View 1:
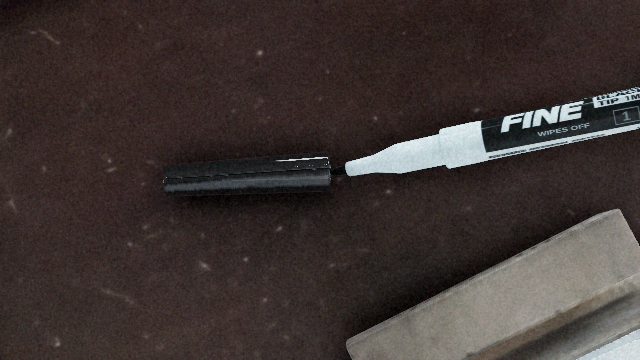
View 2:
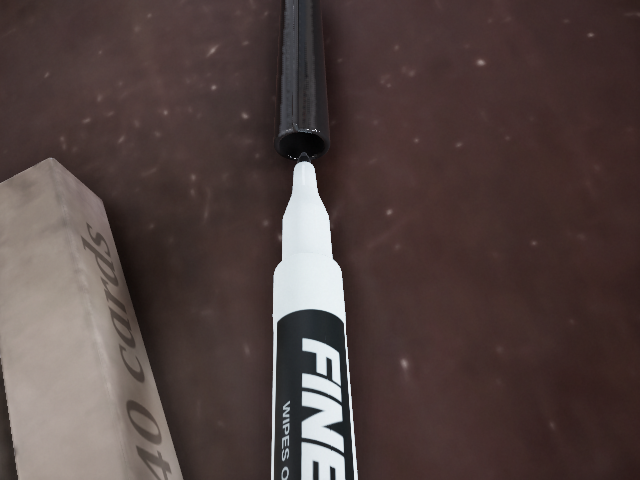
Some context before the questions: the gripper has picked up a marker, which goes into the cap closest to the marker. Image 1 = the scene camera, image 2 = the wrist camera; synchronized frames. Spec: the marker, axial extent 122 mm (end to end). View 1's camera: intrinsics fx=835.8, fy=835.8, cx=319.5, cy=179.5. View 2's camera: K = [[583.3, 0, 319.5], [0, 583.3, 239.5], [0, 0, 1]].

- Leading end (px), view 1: [330, 173]
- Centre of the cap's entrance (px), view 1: [329, 171]
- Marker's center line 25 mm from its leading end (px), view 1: [414, 155]
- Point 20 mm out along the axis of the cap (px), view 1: [400, 167]
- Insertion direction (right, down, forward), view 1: [-1.00, 0.06, 0.02]
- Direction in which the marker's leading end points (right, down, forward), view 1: [-0.92, 0.19, 0.33]
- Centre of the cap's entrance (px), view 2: [301, 146]
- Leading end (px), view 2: [303, 153]
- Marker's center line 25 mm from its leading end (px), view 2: [306, 239]
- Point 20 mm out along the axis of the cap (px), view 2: [302, 237]
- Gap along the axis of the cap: 0.1 mm
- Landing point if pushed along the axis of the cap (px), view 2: [303, 152]
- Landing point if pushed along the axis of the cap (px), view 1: [329, 173]

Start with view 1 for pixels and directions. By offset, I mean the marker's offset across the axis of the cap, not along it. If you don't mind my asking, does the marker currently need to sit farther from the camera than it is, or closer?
closer

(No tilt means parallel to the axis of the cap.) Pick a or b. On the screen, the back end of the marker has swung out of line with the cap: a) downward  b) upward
b

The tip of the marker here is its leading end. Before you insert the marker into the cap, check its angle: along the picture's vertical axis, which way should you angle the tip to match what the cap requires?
Up

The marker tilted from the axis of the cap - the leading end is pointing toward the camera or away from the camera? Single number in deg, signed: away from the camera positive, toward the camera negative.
18

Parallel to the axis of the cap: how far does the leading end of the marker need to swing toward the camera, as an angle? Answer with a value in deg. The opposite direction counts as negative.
18

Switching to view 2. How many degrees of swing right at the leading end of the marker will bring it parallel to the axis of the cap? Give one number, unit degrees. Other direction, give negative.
1
